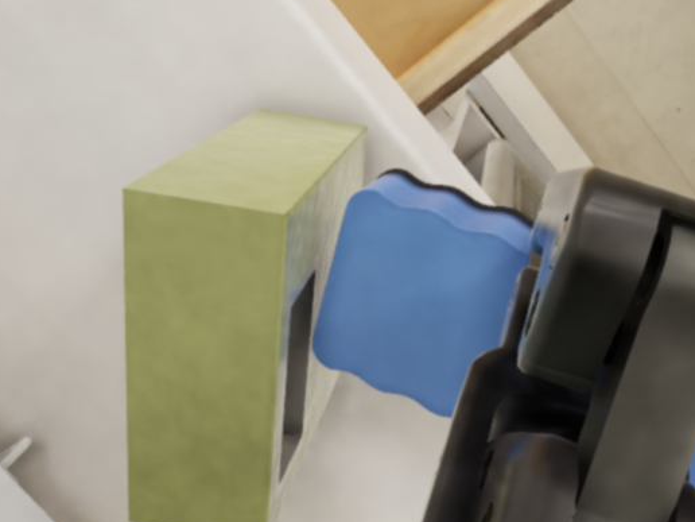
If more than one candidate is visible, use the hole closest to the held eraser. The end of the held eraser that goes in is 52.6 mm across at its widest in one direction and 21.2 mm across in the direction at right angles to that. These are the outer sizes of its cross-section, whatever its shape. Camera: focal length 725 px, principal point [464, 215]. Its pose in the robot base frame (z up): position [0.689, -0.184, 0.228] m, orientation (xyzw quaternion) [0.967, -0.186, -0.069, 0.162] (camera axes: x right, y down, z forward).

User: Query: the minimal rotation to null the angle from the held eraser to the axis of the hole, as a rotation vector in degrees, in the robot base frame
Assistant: [5, 9, 8]

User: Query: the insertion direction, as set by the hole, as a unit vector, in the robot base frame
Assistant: [-0.86, 0.51, 0.00]

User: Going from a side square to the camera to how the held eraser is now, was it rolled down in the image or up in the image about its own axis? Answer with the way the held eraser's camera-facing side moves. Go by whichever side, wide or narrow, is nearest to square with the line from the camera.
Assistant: down

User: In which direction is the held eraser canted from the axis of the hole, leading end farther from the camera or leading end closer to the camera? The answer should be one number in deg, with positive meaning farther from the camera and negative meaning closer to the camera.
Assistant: 4.8
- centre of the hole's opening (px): [297, 377]
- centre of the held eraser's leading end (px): [342, 260]
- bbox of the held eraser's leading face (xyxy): [306, 171, 378, 351]
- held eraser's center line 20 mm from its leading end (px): [412, 287]
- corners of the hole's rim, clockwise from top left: [315, 267], [302, 435], [278, 488], [291, 305]
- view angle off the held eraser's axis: 74.6 degrees
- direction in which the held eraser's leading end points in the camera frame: [-0.93, -0.35, 0.14]
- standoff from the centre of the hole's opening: 6.3 mm
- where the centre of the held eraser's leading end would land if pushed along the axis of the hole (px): [319, 256]
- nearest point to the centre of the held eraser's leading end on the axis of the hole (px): [320, 381]
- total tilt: 13.2 degrees
